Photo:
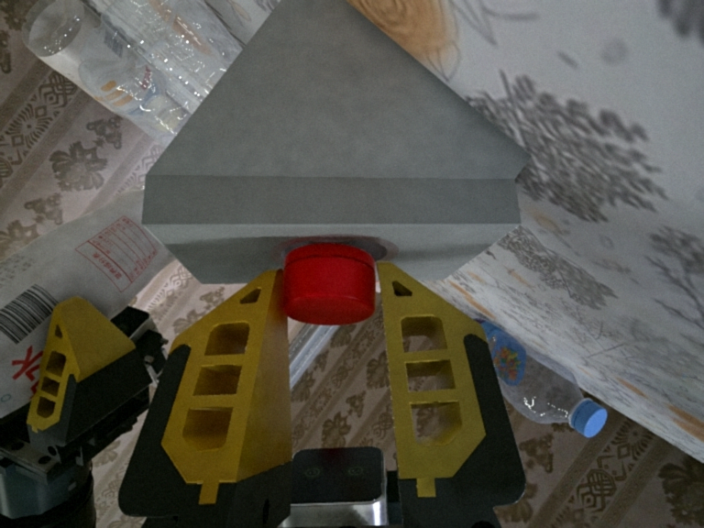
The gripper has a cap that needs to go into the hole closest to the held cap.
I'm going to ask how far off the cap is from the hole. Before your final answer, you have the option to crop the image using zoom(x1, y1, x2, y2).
zoom(200, 180, 410, 390)
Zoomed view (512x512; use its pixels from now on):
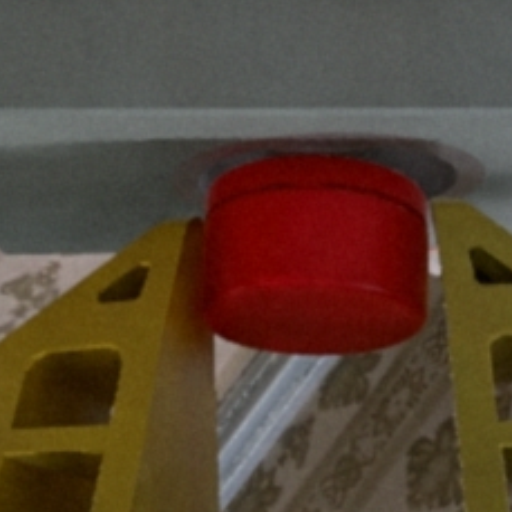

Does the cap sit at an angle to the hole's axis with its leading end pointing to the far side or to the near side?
Far side

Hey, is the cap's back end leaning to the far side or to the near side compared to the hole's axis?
Near side

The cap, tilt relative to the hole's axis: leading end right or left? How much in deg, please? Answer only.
3 degrees right

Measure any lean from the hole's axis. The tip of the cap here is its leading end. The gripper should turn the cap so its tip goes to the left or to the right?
So the tip goes to the left.
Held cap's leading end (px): (316, 205)
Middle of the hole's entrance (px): (327, 184)
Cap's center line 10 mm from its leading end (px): (314, 275)
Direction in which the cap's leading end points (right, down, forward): [0.00, -0.91, 0.42]
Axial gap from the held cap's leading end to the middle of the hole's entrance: 2.8 mm
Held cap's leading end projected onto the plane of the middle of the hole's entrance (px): (315, 185)
